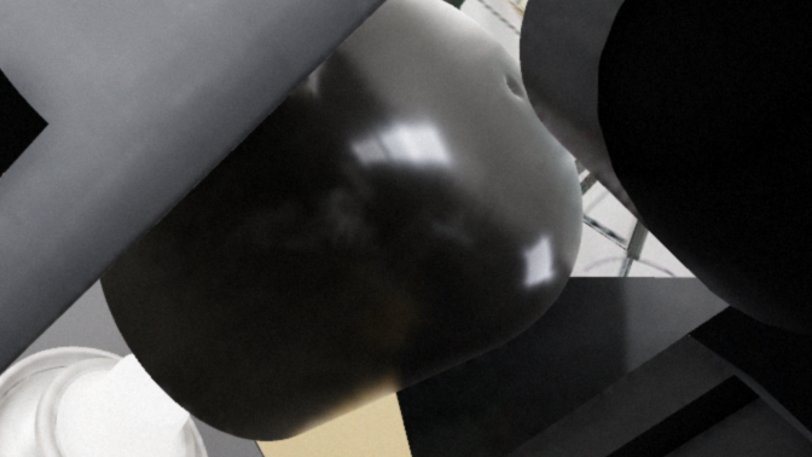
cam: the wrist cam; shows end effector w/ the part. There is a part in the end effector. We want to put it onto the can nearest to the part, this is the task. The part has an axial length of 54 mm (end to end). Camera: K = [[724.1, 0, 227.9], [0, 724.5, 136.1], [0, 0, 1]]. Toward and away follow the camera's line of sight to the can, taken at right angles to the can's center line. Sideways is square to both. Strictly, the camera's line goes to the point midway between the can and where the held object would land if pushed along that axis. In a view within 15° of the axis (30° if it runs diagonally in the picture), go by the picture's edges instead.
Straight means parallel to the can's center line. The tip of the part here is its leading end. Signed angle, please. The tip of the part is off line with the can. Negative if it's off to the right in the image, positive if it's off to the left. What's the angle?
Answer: 14°
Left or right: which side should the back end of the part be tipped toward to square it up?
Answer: Left
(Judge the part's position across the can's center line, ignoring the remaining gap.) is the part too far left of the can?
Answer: yes
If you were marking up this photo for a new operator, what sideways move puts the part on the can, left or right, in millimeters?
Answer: Right, 1.5 mm
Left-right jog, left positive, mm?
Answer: -1.5 mm
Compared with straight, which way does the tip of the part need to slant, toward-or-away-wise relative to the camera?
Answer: Toward the camera
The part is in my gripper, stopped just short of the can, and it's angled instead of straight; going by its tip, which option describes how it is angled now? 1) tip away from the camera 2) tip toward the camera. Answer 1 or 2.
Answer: 1
